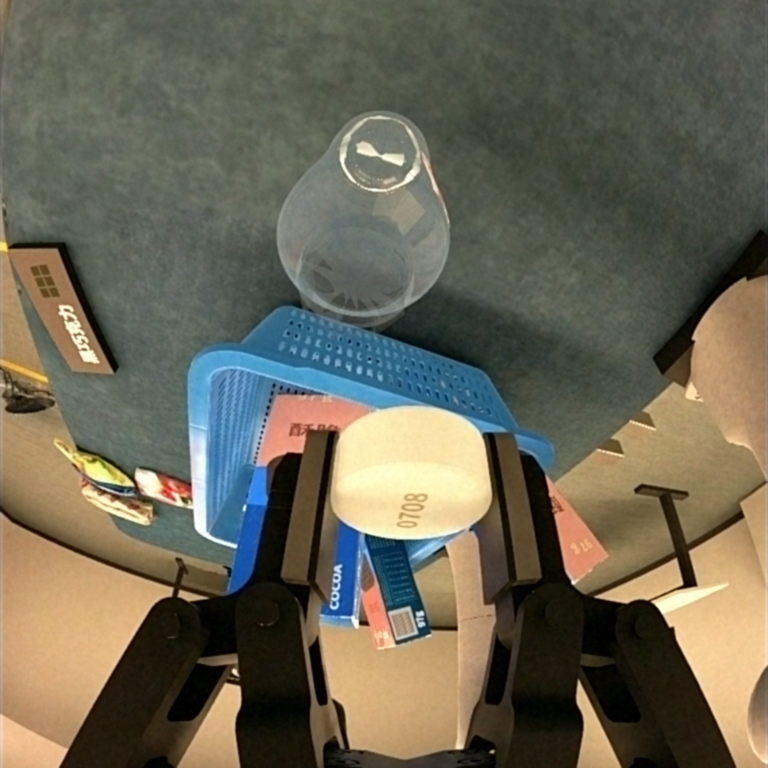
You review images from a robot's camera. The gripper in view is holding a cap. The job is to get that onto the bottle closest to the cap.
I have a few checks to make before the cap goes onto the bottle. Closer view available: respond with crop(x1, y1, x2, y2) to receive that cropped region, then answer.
crop(190, 150, 560, 520)
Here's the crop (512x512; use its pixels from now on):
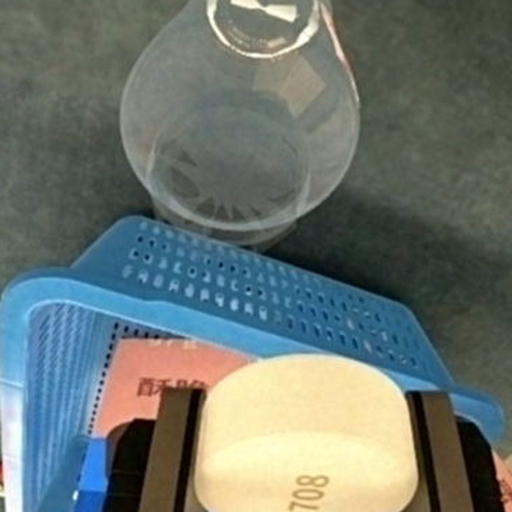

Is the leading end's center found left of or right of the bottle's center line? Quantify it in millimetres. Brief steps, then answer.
Leading end at [305, 416], bottle at [223, 202]
Gap along the axis ≈ 34.5 mm
Pushed straight on, it lands at [304, 284]
Its miss has a component of 86.1 px right
Scale that way ≈ 4.87 px/mm
Offset = 86.1 / 4.87 = 17.7 mm
Answer: right, 17.7 mm

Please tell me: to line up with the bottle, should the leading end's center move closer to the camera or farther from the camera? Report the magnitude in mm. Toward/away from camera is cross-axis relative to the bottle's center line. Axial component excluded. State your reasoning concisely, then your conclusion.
Leading end at [305, 416], bottle at [223, 202]
Gap along the axis ≈ 34.5 mm
Pushed straight on, it lands at [304, 284]
Its miss has a component of 76.1 px farther from the camera
Scale that way ≈ 3.81 px/mm
Offset = 76.1 / 3.81 = 20.0 mm
Answer: closer, 20.0 mm

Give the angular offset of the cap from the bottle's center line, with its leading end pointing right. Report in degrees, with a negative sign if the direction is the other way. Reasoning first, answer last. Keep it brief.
Leading end at [305, 416]
10 mm back along its center line: [305, 465]
If it were straight, that would be at [305, 465]
The difference has a component of 0.7 px right
At about 6.01 px/mm, that's 0.7 / 6.01 = 0.1 mm
Its rear end leans asin(0.1 / 10) = 1° that way, so its leading end points left
Answer: -1

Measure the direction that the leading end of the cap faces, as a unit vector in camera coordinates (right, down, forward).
[0.03, -0.72, 0.69]

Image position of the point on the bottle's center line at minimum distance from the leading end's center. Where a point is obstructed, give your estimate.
[200, 332]
